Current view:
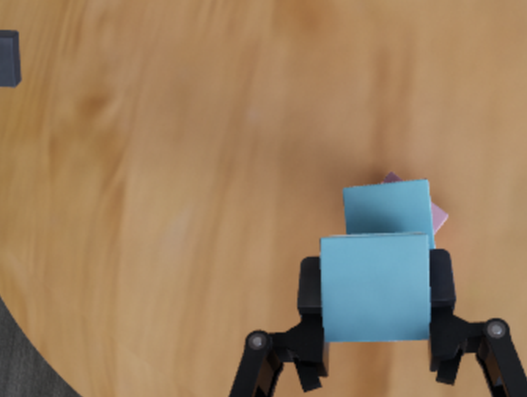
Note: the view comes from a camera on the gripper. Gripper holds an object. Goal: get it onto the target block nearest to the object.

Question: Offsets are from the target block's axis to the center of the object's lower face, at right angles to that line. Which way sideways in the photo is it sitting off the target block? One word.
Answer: left
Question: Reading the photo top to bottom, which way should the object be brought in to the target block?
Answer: Toward the top
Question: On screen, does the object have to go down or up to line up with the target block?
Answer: Up
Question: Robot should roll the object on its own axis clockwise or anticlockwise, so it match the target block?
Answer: anticlockwise
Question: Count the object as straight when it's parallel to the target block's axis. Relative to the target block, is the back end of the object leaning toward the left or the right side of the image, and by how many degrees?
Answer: Toward the right side, 4 degrees
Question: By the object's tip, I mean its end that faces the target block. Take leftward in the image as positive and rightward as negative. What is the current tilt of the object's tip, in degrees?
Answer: 4°
